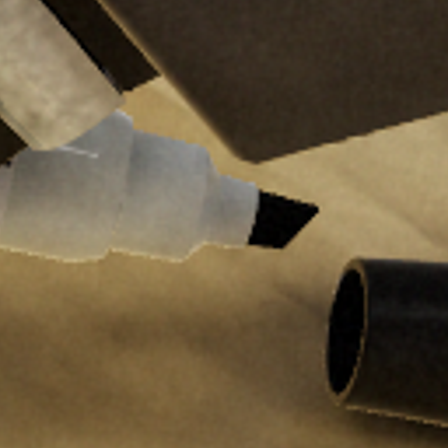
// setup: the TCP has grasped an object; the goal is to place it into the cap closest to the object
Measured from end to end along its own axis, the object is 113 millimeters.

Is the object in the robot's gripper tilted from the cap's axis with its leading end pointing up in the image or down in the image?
down
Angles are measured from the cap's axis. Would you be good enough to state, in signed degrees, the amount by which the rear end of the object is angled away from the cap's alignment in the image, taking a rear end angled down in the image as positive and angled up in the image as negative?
-5°
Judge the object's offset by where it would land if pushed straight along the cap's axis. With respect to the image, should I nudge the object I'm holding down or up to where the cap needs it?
down
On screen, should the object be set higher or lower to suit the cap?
lower
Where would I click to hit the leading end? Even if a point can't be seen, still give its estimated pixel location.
[313, 221]
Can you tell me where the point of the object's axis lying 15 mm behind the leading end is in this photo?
[172, 191]
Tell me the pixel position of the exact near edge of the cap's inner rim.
[362, 335]
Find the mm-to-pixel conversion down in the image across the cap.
9.7
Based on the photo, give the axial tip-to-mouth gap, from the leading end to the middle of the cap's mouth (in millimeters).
4.7
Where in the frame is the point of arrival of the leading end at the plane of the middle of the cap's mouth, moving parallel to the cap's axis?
[358, 227]
